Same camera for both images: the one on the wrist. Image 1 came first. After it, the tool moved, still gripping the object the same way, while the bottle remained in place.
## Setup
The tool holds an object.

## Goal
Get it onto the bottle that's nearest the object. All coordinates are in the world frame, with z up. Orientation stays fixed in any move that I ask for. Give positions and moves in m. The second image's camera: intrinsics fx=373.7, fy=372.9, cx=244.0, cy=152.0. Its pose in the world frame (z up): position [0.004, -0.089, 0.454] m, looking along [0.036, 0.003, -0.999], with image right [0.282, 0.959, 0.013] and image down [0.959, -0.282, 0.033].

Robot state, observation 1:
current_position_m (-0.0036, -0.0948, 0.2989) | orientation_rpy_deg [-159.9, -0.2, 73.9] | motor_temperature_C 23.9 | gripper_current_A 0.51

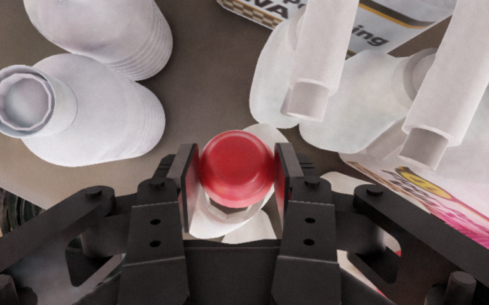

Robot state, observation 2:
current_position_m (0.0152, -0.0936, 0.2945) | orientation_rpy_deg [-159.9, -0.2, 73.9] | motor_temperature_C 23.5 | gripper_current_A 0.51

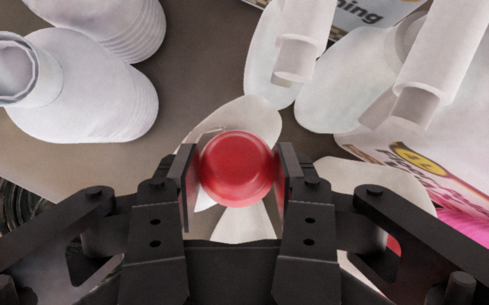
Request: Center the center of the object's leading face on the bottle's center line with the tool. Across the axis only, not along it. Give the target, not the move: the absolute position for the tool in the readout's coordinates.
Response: (0.0072, -0.1012, 0.2945)
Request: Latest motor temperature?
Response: 23.5 C
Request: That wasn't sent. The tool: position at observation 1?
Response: (-0.0036, -0.0948, 0.2989)
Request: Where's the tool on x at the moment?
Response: 0.0152
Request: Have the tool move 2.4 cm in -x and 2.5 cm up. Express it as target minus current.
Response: (-0.0240, 0.0000, 0.0250)
